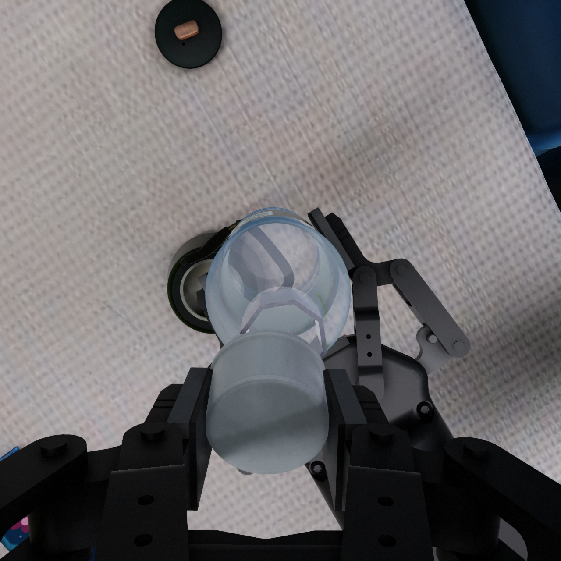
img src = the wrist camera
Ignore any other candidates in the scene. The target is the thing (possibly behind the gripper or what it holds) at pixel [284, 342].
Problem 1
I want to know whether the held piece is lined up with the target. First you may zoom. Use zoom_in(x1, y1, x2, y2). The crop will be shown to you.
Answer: zoom_in(150, 210, 400, 460)
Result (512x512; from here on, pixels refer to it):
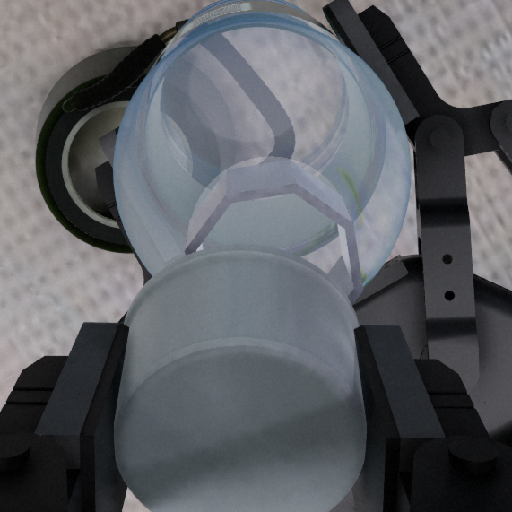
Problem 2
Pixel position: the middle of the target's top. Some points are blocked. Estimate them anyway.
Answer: (274, 271)
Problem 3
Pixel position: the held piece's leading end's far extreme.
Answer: (248, 440)
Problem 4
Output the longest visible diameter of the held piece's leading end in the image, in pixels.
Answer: 239
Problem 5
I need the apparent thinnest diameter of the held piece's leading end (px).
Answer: 196
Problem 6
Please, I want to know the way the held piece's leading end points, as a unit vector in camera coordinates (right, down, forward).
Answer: [-0.01, -0.43, 0.90]
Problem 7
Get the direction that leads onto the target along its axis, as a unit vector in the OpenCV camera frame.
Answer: [-0.03, -0.19, 0.98]
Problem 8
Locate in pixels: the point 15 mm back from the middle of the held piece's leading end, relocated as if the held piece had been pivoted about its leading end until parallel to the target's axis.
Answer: (241, 389)
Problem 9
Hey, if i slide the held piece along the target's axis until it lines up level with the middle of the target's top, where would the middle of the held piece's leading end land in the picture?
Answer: (241, 327)
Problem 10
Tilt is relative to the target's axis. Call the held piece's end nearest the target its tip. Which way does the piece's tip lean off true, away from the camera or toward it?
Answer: Toward
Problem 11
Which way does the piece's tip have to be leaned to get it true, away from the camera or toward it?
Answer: Away
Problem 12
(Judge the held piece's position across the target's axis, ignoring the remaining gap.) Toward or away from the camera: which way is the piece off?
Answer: Away from the camera
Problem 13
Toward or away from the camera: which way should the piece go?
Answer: Toward the camera
